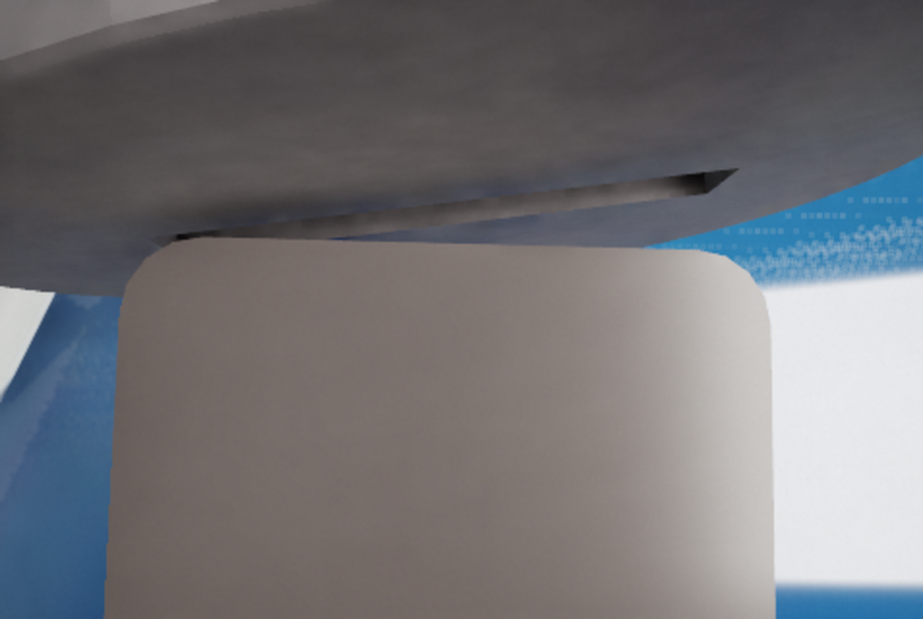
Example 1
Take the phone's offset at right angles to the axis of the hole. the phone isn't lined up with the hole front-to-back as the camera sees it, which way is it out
forward, toward the camera

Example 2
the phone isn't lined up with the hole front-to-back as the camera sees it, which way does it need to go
back, away from the camera

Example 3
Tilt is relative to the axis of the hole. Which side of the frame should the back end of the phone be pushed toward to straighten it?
Right
